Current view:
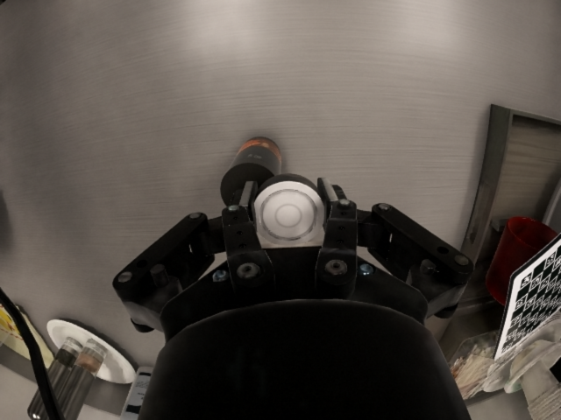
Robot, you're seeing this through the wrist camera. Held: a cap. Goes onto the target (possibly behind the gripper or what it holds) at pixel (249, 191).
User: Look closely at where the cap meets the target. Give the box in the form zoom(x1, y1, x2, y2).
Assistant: zoom(130, 50, 390, 310)
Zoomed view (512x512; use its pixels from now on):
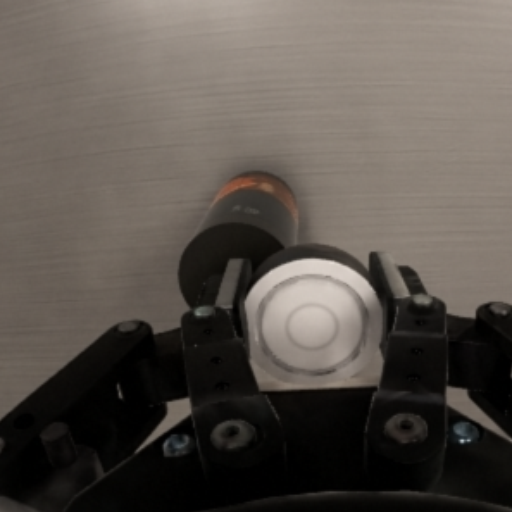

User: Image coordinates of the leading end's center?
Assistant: [311, 307]

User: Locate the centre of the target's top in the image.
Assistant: [236, 279]

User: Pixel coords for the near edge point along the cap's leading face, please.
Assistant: [322, 244]

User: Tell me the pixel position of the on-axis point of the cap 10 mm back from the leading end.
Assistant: [312, 323]

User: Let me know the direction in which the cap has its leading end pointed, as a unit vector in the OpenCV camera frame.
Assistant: [0.02, -0.46, 0.89]

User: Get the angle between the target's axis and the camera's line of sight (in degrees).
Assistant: 24°

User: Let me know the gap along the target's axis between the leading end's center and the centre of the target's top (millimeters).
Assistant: 23 mm

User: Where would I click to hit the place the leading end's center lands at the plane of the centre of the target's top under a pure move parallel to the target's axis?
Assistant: [310, 277]

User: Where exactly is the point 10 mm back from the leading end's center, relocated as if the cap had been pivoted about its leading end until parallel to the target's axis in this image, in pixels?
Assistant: [312, 323]

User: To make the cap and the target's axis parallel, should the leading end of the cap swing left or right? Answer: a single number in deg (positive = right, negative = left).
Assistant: 0

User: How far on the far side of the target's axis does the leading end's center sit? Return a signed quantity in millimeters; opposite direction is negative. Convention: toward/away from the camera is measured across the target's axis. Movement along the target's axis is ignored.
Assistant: -4

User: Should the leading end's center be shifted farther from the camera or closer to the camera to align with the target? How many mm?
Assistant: Farther, 4 mm

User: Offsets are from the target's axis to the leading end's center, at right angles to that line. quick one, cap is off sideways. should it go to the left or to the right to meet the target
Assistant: to the left

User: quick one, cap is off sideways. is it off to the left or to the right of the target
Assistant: to the right
